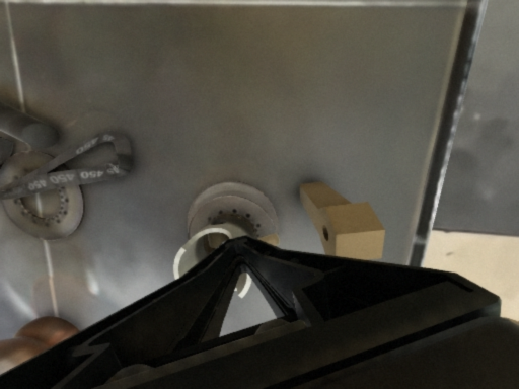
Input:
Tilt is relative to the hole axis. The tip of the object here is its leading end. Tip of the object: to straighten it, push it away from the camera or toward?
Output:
Toward
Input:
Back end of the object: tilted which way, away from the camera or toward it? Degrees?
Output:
Toward the camera, 14.2°
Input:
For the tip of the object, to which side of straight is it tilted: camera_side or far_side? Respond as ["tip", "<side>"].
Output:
["tip", "far_side"]
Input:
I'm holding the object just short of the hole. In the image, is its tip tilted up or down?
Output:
Up
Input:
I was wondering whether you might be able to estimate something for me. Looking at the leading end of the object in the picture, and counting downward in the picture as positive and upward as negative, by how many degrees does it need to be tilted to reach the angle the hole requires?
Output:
+11.3°
